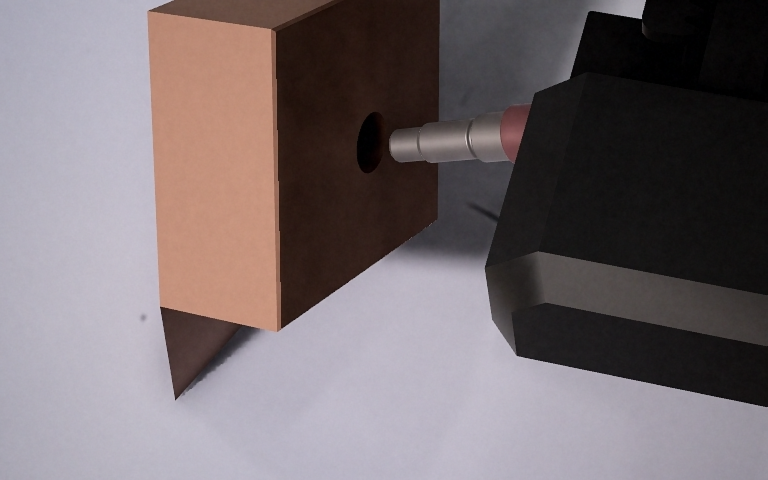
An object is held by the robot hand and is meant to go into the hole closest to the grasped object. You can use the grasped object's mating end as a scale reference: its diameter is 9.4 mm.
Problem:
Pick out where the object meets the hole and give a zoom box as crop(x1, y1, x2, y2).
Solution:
crop(300, 20, 540, 260)
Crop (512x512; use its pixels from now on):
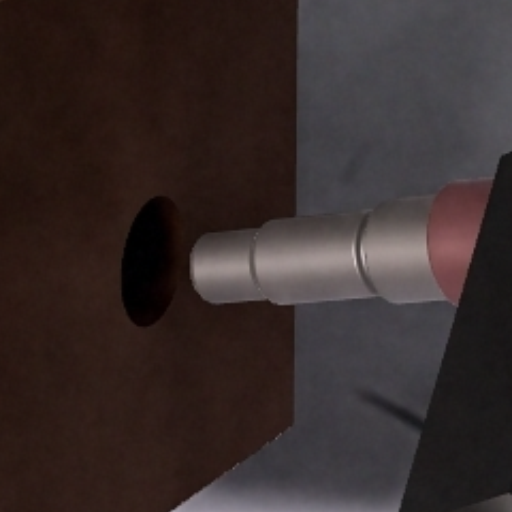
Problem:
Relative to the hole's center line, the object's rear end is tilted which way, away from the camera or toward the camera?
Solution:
toward
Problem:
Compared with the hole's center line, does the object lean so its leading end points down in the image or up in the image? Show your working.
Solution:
Leading end at (206, 268)
30 mm back along its center line: (435, 247)
If it were straight, that would be at (454, 310)
The difference has a component of 58.9 px up in the image
At about 9.38 px/mm, that's 58.9 / 9.38 = 6.3 mm
Its rear end leans asin(6.3 / 30) = 12° that way, so its leading end points down in the image
Answer: down
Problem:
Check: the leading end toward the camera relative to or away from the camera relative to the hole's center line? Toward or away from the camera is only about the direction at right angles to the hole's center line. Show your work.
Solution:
Leading end at (206, 268), hole at (152, 261)
Gap along the axis ≈ 5.4 mm
Pushed straight in, it lands at (163, 261)
Its miss has a component of 10.3 px away from the camera
Scale that way ≈ 4.05 px/mm
Offset = 10.3 / 4.05 = 2.5 mm
Answer: away
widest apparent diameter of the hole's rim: 134 px
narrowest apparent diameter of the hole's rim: 60 px
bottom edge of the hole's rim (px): (141, 327)
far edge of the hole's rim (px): (181, 266)
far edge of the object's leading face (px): (226, 271)
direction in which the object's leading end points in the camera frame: [-0.81, 0.05, 0.59]
